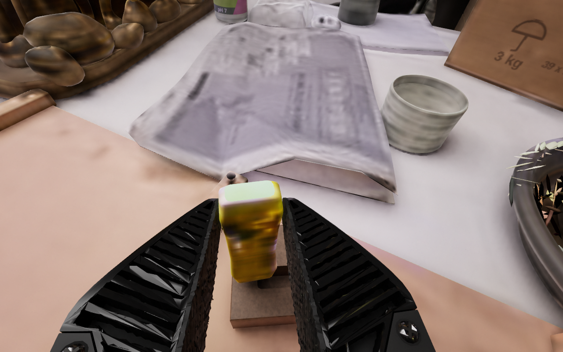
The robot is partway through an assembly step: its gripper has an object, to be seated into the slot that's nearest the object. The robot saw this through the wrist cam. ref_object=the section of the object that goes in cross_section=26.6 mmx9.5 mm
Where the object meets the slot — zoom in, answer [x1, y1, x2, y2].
[190, 170, 350, 330]
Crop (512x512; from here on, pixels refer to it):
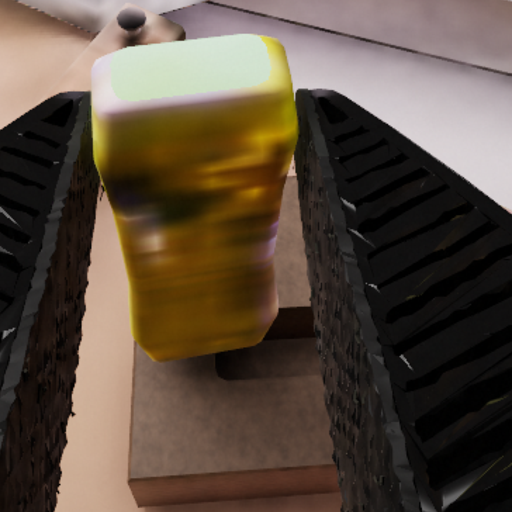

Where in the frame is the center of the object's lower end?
(205, 332)

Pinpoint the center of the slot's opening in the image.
(289, 341)

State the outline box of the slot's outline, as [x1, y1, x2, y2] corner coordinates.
[213, 303, 368, 381]

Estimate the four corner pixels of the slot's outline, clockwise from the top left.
(213, 311), (359, 303), (368, 372), (214, 381)

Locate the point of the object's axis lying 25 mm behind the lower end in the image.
(203, 292)

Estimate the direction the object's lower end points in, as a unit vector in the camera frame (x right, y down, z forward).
[-0.07, 0.59, 0.80]

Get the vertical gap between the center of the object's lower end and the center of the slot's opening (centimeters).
0.78

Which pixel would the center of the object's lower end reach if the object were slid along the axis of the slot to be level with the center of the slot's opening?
(206, 346)

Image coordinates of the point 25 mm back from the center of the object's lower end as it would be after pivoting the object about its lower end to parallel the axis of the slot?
(202, 281)

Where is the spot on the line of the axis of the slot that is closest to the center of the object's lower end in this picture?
(292, 327)

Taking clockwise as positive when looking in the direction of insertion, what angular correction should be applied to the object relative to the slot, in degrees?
7°

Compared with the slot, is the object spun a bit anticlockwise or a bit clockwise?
anticlockwise

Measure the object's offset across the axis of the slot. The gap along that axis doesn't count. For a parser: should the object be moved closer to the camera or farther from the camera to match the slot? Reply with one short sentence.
It should be moved farther from the camera.

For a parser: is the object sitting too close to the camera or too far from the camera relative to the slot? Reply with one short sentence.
It is too close to the camera.

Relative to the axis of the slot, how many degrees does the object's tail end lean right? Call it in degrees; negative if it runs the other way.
1

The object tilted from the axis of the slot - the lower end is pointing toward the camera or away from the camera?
Away

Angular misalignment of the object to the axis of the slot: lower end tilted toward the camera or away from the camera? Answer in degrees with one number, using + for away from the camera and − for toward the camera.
4

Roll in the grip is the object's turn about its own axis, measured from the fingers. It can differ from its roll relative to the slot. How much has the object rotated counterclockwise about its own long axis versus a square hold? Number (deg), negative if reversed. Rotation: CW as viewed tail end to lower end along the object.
7
